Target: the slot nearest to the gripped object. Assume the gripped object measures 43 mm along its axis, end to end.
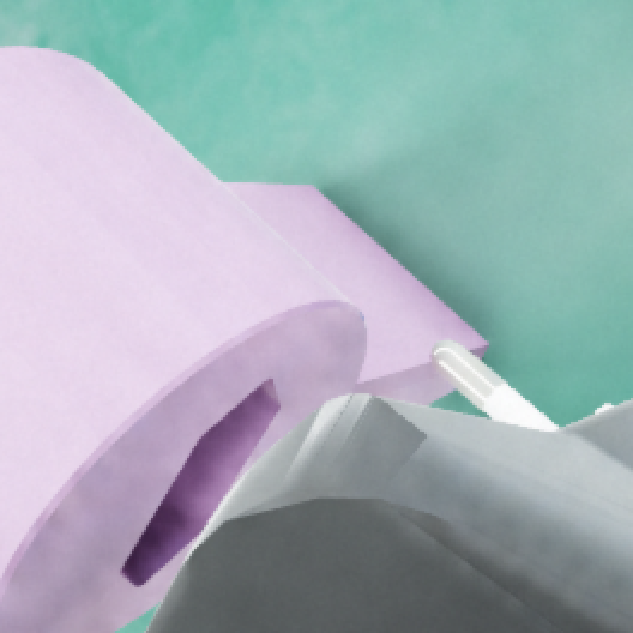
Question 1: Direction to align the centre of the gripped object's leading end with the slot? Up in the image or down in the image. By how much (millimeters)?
22.9 mm down
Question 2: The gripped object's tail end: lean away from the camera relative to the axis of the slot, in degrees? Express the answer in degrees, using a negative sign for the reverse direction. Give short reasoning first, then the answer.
Leading end at (401, 406)
10 mm back along its center line: (463, 464)
If it were straight, that would be at (465, 466)
The difference has a component of 2.0 px toward the camera
At about 1.65 px/mm, that's 2.0 / 1.65 = 1.2 mm
Its tail end leans asin(1.2 / 10) = 7° that way, so its leading end points away from the camera
Answer: -7
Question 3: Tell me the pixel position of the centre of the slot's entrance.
(200, 489)
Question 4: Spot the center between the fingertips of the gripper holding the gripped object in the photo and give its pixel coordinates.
(585, 564)
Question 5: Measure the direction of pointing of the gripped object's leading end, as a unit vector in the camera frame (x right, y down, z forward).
[-0.69, -0.65, 0.32]
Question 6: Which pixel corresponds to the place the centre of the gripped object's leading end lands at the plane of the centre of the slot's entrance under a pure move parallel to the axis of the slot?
(334, 343)
